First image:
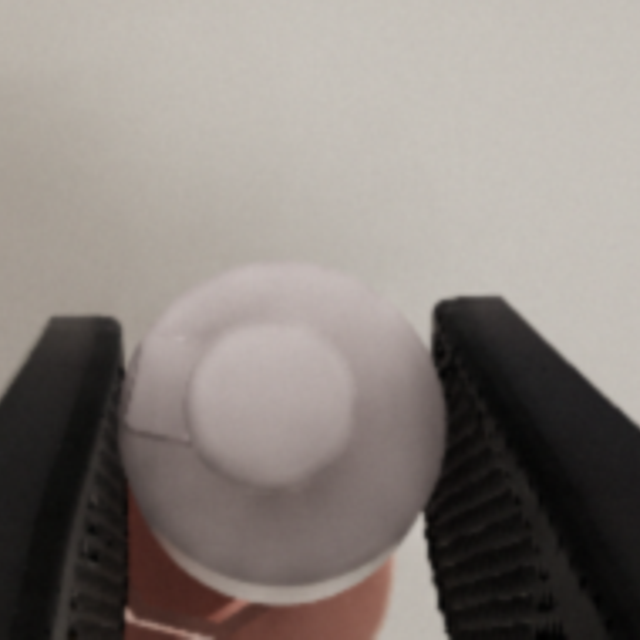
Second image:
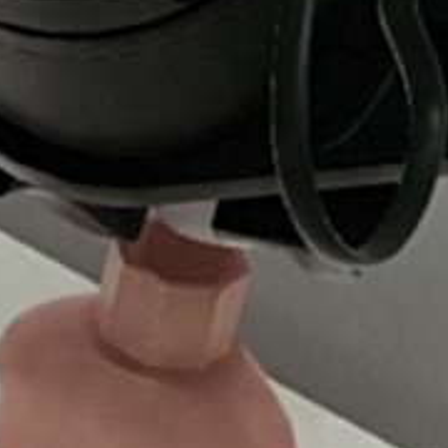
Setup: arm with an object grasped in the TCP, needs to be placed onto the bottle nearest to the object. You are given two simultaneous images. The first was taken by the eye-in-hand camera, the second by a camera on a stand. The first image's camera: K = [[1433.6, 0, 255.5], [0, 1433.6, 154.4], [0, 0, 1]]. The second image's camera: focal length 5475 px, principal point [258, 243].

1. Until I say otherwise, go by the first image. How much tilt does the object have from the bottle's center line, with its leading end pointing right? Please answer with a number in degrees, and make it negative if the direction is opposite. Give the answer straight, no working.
10
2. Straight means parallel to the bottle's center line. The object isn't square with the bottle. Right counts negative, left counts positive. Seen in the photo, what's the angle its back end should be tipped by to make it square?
-10°
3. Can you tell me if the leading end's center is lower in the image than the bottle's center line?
no
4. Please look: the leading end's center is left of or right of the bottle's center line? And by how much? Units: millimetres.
5.5 mm right
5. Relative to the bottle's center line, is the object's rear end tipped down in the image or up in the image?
up
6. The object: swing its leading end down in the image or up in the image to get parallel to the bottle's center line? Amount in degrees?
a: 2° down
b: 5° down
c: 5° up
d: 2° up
c
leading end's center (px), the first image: [279, 451]
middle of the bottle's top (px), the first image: [205, 518]
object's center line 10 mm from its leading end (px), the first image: [281, 426]
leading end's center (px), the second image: [239, 214]
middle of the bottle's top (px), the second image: [182, 251]
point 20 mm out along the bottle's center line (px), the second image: [212, 134]
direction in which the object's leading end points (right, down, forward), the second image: [-0.08, 0.91, 0.40]
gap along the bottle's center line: 6.0 mm
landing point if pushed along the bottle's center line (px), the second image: [230, 249]
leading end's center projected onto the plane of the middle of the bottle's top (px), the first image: [267, 459]
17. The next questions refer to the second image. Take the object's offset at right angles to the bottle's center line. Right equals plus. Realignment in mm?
-6.5 mm
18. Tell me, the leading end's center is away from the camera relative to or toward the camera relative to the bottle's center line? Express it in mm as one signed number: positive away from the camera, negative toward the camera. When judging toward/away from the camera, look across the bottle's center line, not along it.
3.8
